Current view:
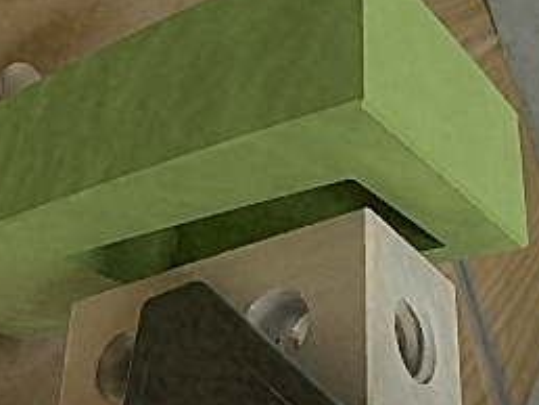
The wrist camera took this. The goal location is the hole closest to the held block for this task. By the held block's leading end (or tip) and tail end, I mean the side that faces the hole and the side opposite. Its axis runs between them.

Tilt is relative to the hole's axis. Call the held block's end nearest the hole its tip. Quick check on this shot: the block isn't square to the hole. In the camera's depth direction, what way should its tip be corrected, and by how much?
Toward the camera, 8°
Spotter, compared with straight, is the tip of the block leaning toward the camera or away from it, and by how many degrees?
Away from the camera, 8°
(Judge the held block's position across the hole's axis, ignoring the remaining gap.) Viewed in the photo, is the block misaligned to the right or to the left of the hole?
Right
